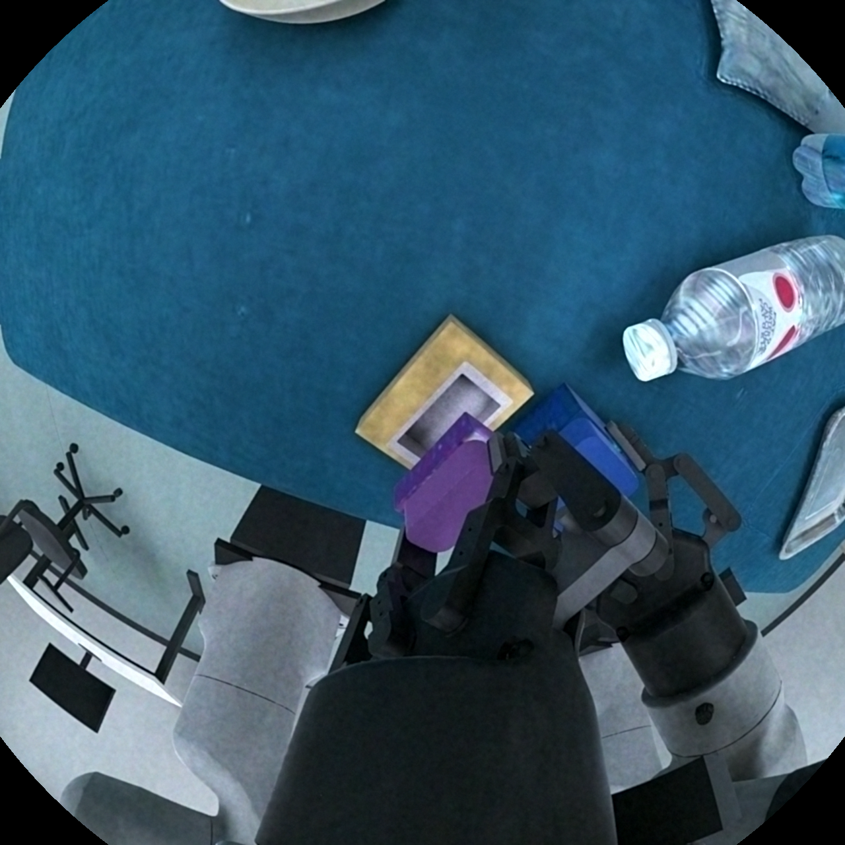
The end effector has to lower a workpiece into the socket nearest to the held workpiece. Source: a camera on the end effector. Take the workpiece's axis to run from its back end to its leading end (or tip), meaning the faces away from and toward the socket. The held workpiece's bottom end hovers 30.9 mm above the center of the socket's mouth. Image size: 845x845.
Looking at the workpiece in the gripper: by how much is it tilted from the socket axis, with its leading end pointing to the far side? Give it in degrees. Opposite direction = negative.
1

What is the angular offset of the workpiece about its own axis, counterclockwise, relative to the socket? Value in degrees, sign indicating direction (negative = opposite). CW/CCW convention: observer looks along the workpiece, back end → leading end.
0

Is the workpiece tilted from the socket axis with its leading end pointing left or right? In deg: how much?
8° left

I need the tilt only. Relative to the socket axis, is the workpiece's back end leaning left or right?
Right

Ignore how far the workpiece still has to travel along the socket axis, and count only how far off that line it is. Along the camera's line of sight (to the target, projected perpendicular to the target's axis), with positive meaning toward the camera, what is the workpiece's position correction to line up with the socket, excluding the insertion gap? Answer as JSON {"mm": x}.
{"mm": 8.4}

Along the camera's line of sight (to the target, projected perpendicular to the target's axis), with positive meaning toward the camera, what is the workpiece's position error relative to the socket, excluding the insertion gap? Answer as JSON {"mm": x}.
{"mm": -8.4}

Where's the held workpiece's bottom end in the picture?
(448,465)

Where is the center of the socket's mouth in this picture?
(447,424)

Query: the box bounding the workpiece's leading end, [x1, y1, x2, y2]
[393, 410, 506, 510]

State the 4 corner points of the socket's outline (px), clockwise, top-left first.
(462,372), (501,405), (434,468), (396,441)

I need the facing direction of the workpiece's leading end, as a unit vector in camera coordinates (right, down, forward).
[-0.08, -0.48, 0.87]

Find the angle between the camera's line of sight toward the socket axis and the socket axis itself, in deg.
31

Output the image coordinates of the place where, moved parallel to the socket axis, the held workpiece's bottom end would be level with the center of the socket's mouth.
(448,435)

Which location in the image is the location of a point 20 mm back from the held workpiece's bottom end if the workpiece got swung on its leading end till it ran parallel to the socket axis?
(448,488)
